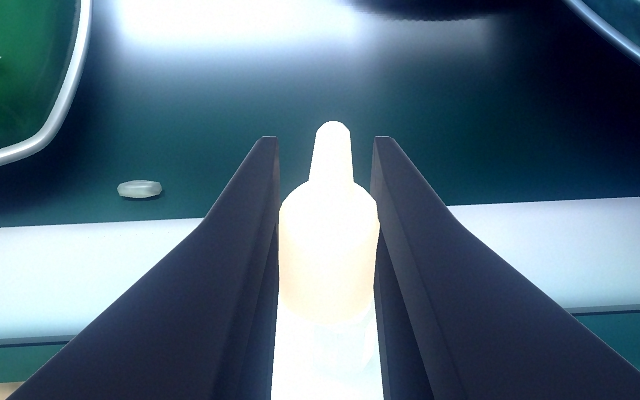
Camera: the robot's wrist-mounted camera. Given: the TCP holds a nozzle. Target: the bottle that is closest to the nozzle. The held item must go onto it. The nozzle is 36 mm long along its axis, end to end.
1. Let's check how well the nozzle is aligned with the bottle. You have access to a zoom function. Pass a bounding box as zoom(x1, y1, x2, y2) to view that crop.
zoom(190, 80, 500, 390)
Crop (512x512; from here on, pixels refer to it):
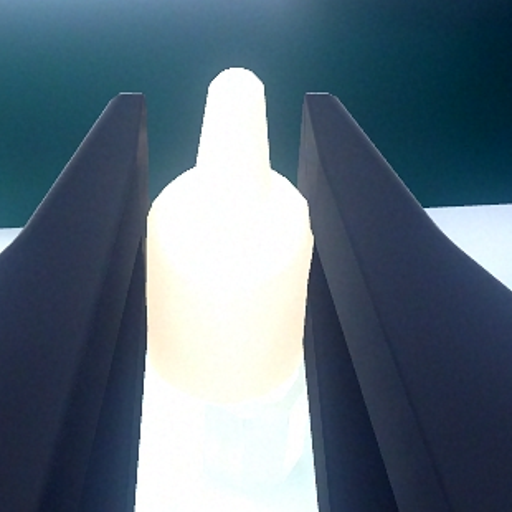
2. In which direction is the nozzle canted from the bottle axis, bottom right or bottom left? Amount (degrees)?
1° right
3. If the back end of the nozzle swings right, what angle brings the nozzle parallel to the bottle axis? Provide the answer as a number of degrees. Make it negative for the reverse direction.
1
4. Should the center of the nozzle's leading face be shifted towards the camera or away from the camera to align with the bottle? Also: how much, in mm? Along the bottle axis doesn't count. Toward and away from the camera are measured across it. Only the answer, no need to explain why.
0.2 mm away
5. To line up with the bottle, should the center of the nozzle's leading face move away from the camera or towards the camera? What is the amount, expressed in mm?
0.2 mm away
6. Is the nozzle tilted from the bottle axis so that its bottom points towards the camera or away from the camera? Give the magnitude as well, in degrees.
5° towards
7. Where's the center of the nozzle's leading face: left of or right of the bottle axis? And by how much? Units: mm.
3.0 mm left
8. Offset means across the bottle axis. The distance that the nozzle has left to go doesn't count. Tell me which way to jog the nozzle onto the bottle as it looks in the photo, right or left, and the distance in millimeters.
Right, 3.0 millimeters
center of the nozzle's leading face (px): [225, 340]
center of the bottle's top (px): [252, 367]
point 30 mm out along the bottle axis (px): [262, 192]
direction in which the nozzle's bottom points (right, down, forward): [0.00, 0.71, 0.70]
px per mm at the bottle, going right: 9.0
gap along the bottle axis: 5.6 mm
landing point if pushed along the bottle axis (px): [224, 368]
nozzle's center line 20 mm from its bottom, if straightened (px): [228, 222]
